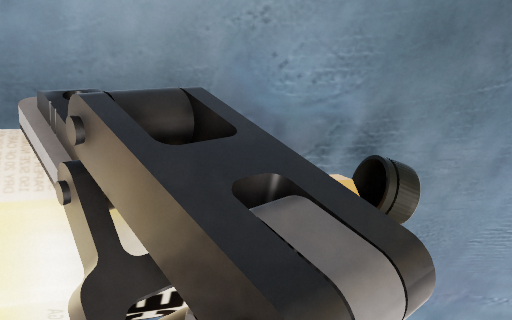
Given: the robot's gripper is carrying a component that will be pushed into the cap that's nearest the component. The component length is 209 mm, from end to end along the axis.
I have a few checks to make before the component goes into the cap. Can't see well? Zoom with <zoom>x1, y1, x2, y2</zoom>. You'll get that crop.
<zoom>280, 120, 440, 280</zoom>
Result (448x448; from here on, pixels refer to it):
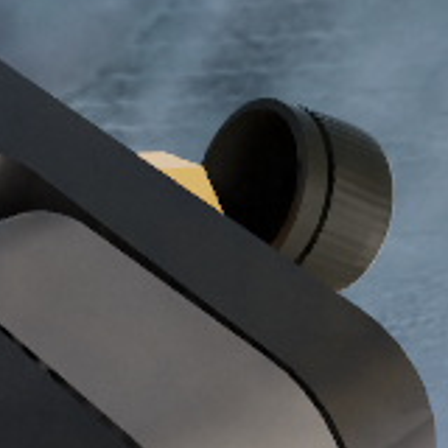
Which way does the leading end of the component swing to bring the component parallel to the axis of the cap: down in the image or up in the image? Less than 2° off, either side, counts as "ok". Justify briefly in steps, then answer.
Leading end at (174, 228)
10 mm back along its center line: (122, 232)
If it were straight, that would be at (118, 214)
The difference has a component of 16.6 px down in the image
At about 6.5 px/mm, that's 16.6 / 6.5 = 2.6 mm
Its rear end leans asin(2.6 / 10) = 15° that way, so its leading end points up in the image
Final answer: down
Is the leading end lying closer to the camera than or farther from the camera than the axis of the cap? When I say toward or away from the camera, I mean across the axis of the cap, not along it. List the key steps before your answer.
Leading end at (174, 228), cap at (244, 187)
Gap along the axis ≈ 7.5 mm
Pushed straight in, it lands at (214, 238)
Its miss has a component of 16.2 px farther from the camera
Scale that way ≈ 3.62 px/mm
Offset = 16.2 / 3.62 = 4.5 mm
Final answer: farther
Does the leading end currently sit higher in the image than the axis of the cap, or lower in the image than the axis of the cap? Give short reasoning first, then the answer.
Leading end at (174, 228), cap at (244, 187)
Gap along the axis ≈ 7.5 mm
Pushed straight in, it lands at (214, 238)
Its miss has a component of 57.4 px down in the image
Scale that way ≈ 6.35 px/mm
Offset = 57.4 / 6.35 = 9.0 mm
Final answer: lower
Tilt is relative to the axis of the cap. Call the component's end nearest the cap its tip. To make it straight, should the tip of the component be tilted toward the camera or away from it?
The tip should be tilted 11° toward the camera.
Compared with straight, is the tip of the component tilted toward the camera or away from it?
The tip is tilted 11° away from the camera.
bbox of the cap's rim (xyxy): [196, 108, 298, 267]
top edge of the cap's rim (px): (264, 107)
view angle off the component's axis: 51°
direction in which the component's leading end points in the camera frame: [0.89, -0.02, 0.46]
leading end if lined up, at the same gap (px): (203, 175)
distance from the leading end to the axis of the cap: 10.1 mm
